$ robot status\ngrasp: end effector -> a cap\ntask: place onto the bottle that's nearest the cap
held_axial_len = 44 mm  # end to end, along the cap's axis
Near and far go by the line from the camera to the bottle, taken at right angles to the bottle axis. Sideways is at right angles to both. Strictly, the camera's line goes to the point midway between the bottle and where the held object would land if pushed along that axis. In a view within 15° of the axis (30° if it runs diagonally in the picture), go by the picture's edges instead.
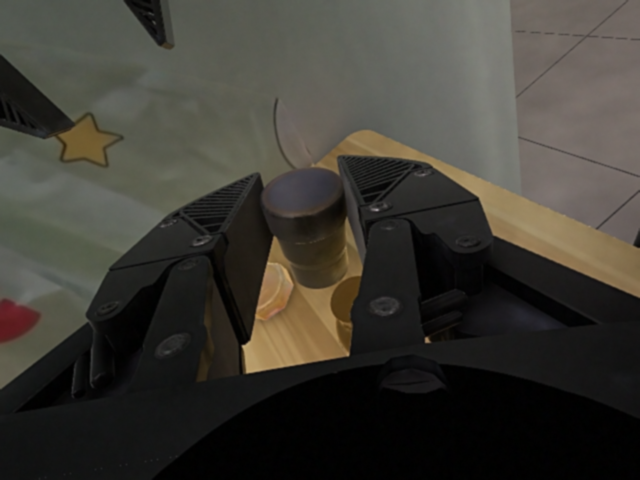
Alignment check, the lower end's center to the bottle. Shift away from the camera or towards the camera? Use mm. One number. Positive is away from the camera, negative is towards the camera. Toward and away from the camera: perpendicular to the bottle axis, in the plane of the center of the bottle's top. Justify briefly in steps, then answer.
Lower end at (320, 267), bottle at (353, 298)
Gap along the axis ≈ 20.8 mm
Pushed straight on, it lands at (338, 287)
Its miss has a component of 18.0 px away from the camera
Scale that way ≈ 1.63 px/mm
Offset = 18.0 / 1.63 = 11.0 mm
Final answer: -11.0

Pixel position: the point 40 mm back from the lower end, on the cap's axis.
(302, 198)

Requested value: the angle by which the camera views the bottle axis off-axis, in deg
34°

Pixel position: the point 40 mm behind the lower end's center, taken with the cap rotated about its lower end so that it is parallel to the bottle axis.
(273, 215)

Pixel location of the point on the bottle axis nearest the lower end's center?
(335, 278)
